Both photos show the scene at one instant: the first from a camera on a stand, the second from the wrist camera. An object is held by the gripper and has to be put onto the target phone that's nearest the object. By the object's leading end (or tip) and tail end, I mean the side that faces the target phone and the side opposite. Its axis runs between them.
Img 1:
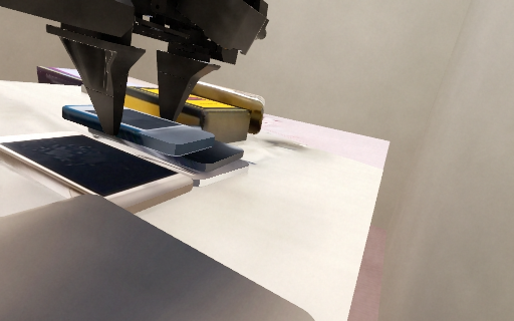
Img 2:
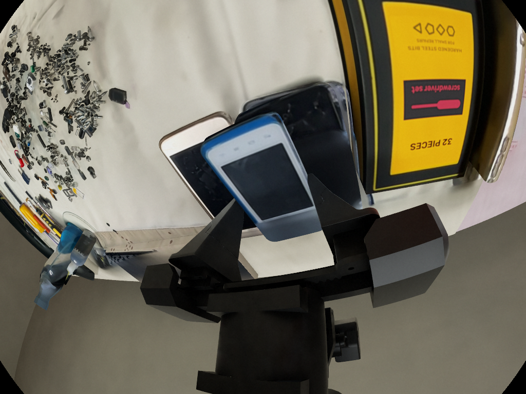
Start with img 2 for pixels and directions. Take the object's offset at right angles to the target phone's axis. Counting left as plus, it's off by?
32.7 mm
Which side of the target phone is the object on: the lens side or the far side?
the far side
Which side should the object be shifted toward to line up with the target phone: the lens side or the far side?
the lens side
